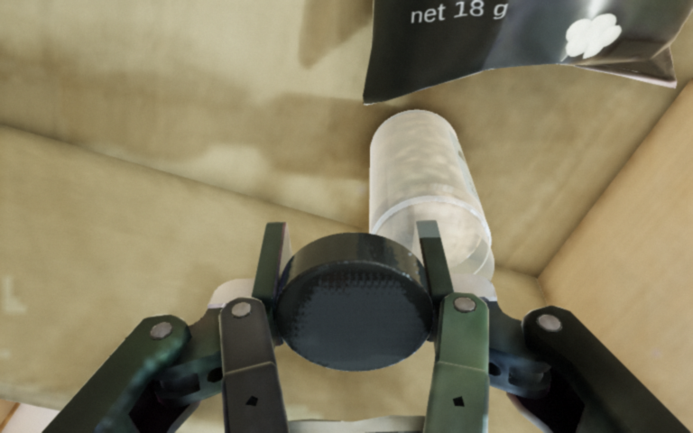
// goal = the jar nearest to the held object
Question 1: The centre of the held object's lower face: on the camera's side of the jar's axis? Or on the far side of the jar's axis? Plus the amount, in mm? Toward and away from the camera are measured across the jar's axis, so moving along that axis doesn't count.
7.1 mm to the camera's side
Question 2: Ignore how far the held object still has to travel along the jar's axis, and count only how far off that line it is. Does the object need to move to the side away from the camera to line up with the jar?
Yes
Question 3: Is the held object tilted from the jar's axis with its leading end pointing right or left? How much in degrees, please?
1 degree left
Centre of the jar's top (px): (433, 271)
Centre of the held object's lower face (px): (354, 291)
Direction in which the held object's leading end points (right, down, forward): [0.02, -0.57, 0.82]
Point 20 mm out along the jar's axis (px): (441, 318)
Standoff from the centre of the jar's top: 13.8 mm
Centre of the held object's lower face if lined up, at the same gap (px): (438, 302)
